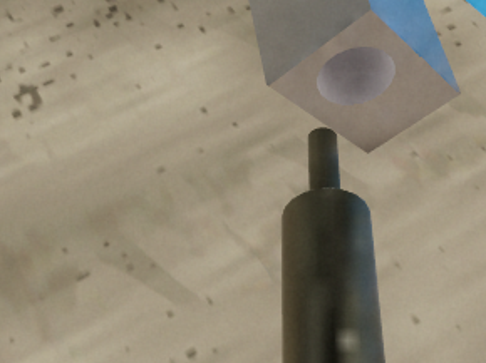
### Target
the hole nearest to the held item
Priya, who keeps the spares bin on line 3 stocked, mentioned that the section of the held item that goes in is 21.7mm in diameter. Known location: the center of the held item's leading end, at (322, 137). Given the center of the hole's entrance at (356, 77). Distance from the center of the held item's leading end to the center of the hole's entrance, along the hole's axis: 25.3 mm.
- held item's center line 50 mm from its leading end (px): (330, 299)
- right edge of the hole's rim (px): (395, 66)
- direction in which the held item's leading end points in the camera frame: [-0.07, -0.81, 0.59]
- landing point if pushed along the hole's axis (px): (305, 70)
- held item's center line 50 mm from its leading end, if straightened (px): (364, 302)

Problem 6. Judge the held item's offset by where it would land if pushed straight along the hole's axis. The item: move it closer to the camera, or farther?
Farther

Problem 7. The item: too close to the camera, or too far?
Too close

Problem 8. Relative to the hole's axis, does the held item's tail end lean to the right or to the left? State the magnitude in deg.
left, 8 degrees

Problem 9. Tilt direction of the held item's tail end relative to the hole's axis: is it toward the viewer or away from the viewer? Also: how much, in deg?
toward, 5 degrees

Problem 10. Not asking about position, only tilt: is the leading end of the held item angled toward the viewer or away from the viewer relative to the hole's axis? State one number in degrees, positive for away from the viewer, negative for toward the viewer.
5
